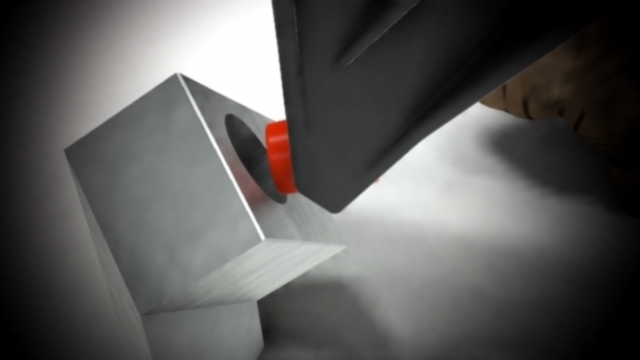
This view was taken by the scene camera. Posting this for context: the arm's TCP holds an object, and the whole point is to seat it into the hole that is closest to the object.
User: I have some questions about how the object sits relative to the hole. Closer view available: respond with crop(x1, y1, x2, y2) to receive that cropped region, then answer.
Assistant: crop(140, 40, 320, 220)
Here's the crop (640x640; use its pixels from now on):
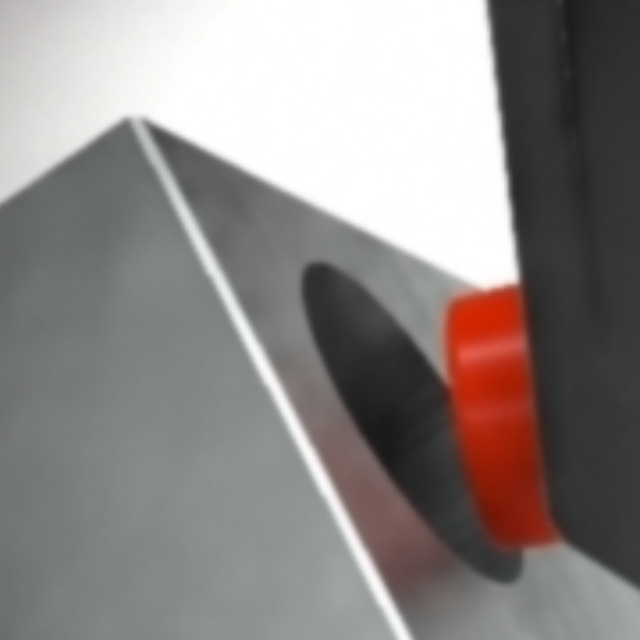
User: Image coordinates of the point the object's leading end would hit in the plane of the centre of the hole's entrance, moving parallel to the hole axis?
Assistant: [431, 454]
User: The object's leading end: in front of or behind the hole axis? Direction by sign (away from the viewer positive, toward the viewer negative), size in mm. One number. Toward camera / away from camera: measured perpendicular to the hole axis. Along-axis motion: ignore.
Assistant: -1
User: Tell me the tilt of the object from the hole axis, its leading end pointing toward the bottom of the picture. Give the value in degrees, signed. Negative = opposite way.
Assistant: -21
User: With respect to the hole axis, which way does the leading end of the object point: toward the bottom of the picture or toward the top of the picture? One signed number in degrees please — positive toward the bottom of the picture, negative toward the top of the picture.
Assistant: -21
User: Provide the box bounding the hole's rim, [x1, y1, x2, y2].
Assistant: [301, 262, 523, 584]
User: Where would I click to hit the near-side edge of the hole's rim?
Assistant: [370, 449]
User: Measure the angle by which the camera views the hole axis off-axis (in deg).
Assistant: 75
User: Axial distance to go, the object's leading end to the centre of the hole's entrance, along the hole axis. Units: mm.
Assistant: 4 mm
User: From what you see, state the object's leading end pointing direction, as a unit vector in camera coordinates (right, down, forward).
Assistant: [-0.98, 0.18, 0.11]
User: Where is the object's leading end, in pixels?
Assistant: [477, 425]
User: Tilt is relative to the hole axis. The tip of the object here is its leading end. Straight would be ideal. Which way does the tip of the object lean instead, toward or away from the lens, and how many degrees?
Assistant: Toward the lens, 4°
